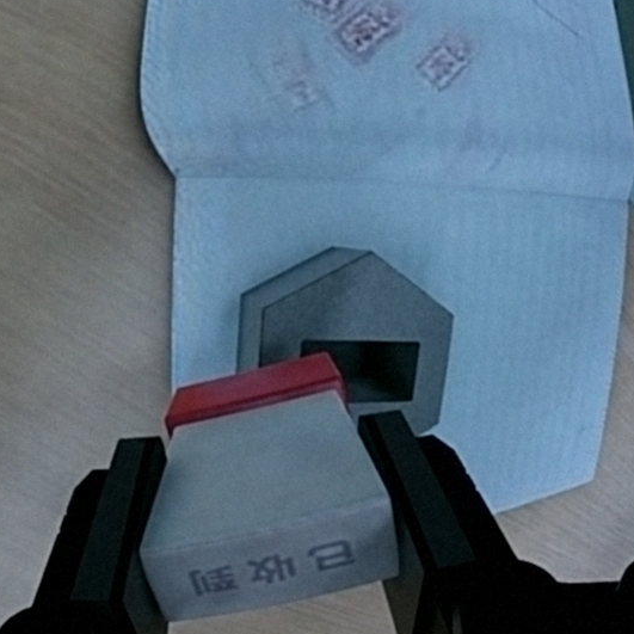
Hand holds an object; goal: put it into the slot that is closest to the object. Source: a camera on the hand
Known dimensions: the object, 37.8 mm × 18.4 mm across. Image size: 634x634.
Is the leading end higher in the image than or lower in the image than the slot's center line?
lower
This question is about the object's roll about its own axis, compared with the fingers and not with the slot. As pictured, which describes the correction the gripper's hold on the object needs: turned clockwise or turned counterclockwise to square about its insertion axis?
It needs to be turned clockwise.
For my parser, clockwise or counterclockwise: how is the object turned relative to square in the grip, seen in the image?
counterclockwise
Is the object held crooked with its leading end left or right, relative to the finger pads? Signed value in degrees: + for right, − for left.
0
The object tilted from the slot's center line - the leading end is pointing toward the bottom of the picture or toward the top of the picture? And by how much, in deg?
up, 1°
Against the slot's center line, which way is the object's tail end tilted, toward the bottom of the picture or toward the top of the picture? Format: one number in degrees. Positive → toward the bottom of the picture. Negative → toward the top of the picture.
1
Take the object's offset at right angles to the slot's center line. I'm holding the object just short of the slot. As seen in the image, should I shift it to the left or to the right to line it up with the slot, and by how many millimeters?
To the right, 35.1 mm
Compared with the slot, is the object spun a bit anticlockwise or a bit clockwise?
anticlockwise
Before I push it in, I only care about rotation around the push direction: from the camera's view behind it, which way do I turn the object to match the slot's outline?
Clockwise
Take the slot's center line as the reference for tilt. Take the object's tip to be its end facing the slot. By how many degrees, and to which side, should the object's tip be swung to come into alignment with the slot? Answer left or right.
11 degrees, left
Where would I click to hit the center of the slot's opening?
(360, 372)
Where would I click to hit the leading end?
(259, 404)
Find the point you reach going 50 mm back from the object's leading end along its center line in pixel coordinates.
(267, 512)
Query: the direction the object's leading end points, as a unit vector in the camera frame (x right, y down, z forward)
[0.01, -0.17, 0.99]
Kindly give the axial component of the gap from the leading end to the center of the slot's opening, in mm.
19.7 mm
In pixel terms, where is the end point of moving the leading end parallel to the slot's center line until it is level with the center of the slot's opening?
(244, 381)
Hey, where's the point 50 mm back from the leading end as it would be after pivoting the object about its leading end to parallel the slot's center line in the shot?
(327, 502)
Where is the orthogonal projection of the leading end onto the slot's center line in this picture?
(389, 391)
